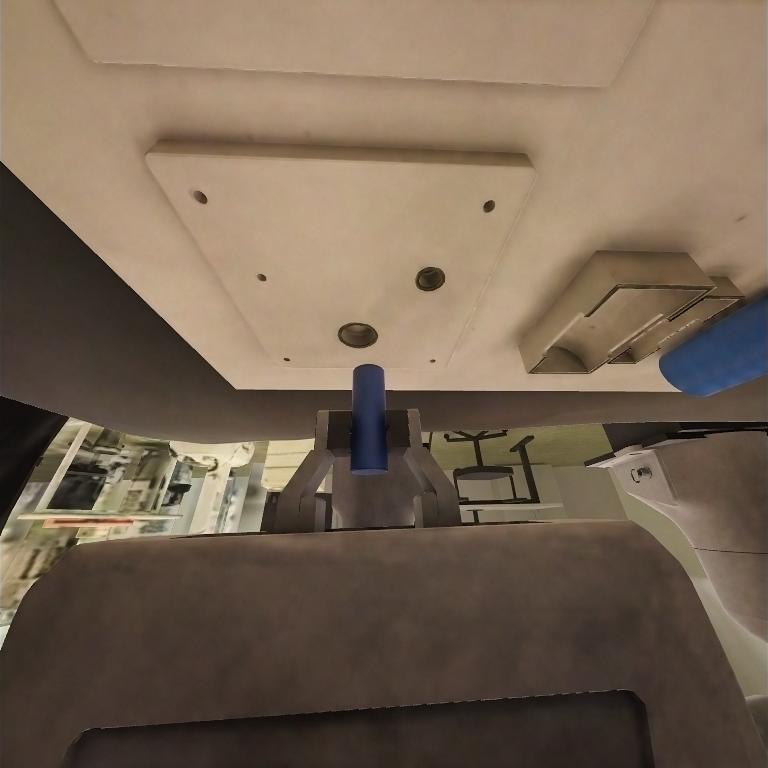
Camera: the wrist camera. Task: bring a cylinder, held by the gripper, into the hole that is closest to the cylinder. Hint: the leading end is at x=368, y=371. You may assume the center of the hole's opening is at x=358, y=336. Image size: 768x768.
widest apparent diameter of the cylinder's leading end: 32 px
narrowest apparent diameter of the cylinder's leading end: 16 px
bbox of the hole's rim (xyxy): [341, 325, 374, 346]
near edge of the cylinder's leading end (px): x=369, y=363
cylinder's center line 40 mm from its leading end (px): x=369, y=450
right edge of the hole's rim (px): x=374, y=337
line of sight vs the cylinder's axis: 59°
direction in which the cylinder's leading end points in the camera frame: [-0.04, -0.88, 0.47]
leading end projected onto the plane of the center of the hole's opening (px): x=369, y=338

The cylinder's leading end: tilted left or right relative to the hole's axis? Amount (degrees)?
left, 1°

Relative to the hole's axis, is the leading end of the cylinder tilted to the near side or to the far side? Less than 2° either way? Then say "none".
none

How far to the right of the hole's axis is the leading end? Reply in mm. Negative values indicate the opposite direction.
6

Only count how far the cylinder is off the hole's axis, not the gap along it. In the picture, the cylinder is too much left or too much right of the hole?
Too much right

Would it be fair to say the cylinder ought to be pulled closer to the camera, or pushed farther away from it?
pulled

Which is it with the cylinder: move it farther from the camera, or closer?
Move it closer to the camera, 1 mm.
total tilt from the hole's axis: 1°
